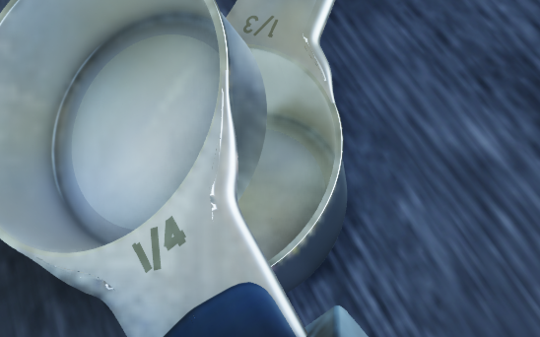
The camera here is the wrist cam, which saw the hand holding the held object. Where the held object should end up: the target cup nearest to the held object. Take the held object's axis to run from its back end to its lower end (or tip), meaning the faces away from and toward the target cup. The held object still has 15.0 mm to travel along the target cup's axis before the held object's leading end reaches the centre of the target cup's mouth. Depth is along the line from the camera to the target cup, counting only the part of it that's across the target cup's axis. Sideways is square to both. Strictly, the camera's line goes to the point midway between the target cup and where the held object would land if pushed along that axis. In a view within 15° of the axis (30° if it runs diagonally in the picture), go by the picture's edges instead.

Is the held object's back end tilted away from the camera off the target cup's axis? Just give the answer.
no
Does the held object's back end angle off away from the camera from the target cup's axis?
no
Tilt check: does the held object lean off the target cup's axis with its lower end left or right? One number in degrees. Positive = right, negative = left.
13.3
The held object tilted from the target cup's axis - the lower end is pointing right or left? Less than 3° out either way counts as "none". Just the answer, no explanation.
right
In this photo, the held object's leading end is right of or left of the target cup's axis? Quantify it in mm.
left, 5 mm
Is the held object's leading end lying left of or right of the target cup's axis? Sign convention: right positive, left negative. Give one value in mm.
-5
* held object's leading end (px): (153, 130)
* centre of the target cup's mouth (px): (202, 156)
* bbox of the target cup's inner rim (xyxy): [84, 46, 336, 287]
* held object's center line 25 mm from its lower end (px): (78, 94)
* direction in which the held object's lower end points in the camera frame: [0.43, 0.20, 0.88]
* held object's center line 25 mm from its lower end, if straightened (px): (93, 63)
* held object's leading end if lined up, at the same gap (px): (176, 124)
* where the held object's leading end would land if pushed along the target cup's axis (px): (181, 161)
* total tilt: 14.6°
